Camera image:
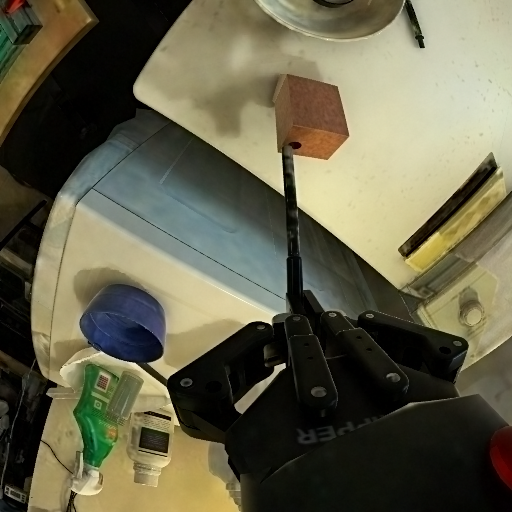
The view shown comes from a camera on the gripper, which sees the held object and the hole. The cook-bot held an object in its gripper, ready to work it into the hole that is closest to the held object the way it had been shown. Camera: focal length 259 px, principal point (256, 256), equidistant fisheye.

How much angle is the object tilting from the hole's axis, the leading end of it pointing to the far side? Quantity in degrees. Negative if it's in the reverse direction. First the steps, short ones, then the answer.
If it were straight, the object would be seen about 57° from end-on
It's seen about 57° from end-on
Its tail end leans 57 - 57 = 0°
Answer: 0
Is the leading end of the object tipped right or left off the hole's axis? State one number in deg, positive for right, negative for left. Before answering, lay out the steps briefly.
Leading end at (286, 147)
50 mm back along its center line: (291, 208)
If it were straight, that would be at (290, 208)
The difference has a component of 0.9 px right
At about 1.45 px/mm, that's 0.9 / 1.45 = 0.6 mm
Its tail end leans asin(0.6 / 50) = 1° that way, so its leading end points left
Answer: -1
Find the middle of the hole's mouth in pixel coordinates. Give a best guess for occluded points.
(294, 145)
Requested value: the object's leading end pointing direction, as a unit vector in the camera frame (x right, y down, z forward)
[-0.02, -0.99, 0.16]
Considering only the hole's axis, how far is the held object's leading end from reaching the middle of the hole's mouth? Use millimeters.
3.9 mm
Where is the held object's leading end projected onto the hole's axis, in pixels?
(294, 149)
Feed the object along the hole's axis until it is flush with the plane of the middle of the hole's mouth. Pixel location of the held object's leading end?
(286, 143)
